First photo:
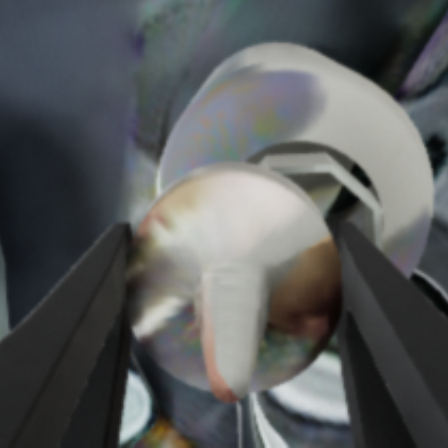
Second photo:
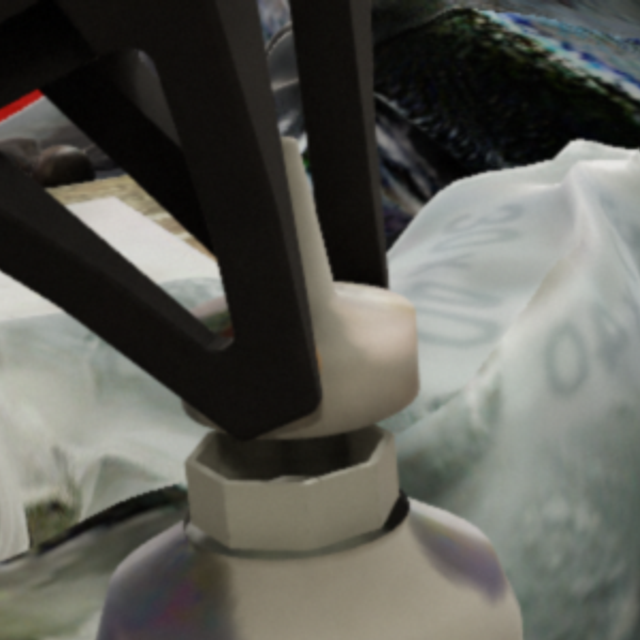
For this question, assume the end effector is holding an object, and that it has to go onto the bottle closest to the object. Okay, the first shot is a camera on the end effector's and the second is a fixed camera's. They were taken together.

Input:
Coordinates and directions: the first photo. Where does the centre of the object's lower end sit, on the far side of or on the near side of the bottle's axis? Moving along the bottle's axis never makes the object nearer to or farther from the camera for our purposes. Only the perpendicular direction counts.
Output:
far side

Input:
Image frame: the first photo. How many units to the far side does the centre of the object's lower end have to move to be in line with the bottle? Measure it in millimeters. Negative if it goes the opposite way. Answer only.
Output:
-1.1

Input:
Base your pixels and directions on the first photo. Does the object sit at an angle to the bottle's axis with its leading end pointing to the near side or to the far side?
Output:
far side

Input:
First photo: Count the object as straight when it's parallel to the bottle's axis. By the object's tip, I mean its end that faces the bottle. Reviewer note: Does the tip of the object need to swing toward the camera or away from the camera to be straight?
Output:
The tip needs to swing 2° toward the camera.

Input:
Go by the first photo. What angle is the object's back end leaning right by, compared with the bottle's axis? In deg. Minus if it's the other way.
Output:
1

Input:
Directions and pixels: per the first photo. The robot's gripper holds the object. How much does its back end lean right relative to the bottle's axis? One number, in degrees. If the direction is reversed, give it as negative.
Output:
1
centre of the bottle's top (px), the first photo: (304, 241)
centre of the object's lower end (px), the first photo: (233, 258)
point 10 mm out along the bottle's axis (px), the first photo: (310, 263)
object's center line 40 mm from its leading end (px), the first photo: (229, 380)
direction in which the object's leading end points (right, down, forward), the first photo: [0.04, -0.05, 1.00]
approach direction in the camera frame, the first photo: [0.06, -0.08, 1.00]
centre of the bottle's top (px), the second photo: (289, 446)
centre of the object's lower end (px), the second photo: (301, 397)
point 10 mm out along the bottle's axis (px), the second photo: (283, 384)
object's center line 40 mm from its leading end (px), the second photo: (282, 146)
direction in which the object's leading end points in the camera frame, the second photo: [0.05, 0.93, 0.35]
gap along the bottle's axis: 2.8 mm
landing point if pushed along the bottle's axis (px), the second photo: (303, 414)
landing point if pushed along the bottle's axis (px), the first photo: (233, 252)

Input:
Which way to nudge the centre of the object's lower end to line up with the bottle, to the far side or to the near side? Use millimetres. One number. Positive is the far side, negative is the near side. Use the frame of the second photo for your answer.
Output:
-13.6

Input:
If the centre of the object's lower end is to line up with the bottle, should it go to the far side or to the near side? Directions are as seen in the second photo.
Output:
near side
